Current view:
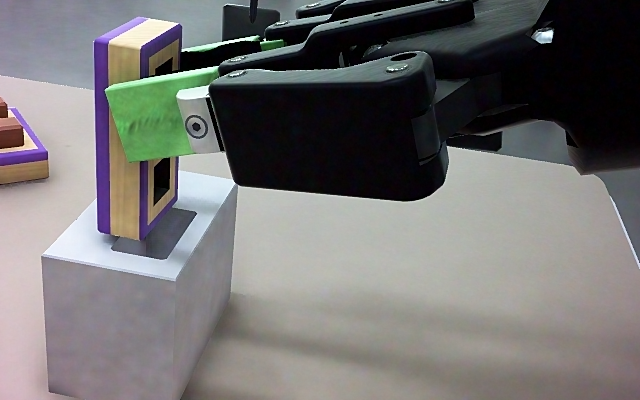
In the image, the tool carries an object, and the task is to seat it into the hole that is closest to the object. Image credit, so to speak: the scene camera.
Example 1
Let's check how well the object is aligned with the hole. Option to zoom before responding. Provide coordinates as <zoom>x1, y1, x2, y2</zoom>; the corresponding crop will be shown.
<zoom>0, 0, 340, 340</zoom>
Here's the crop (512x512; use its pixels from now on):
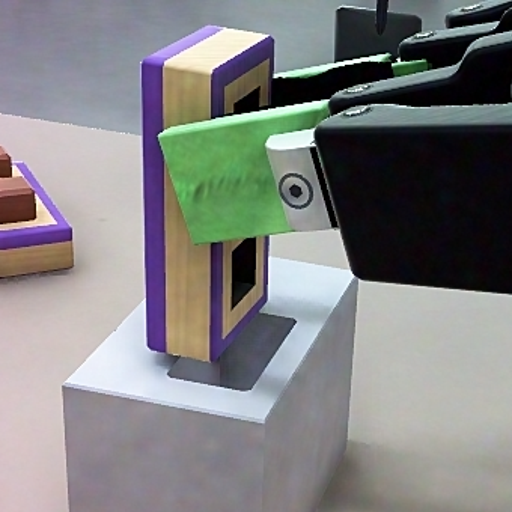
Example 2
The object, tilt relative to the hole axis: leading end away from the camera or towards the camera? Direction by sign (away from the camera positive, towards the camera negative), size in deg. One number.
-1
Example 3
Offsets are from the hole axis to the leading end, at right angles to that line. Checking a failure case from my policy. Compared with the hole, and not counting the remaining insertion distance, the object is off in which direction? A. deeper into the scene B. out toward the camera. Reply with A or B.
A
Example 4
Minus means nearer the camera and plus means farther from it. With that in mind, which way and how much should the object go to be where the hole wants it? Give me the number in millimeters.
-4.2 mm
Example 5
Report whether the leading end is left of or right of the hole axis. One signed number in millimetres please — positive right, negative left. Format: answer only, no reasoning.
-5.6
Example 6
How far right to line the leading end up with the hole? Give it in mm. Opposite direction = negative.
5.6
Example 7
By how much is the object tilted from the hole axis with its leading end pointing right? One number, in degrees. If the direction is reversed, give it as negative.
0
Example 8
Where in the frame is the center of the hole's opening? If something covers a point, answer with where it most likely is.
(235,346)
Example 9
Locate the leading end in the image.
(209,326)
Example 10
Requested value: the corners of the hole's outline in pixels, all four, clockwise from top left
(222,305), (298,319), (249,392), (164,376)
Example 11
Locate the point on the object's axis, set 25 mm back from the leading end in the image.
(210,223)
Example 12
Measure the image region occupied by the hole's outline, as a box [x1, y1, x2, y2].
[164, 305, 298, 392]
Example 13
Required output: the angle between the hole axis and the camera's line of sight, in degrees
60
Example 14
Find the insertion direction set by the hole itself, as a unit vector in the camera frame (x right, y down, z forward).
[-0.11, 0.89, 0.45]
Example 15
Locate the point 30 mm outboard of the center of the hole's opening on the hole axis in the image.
(237,222)
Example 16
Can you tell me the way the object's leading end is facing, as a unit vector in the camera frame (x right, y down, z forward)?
[-0.10, 0.89, 0.44]
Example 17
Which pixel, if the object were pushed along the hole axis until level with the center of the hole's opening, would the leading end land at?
(209,336)
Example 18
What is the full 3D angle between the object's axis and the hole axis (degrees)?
1
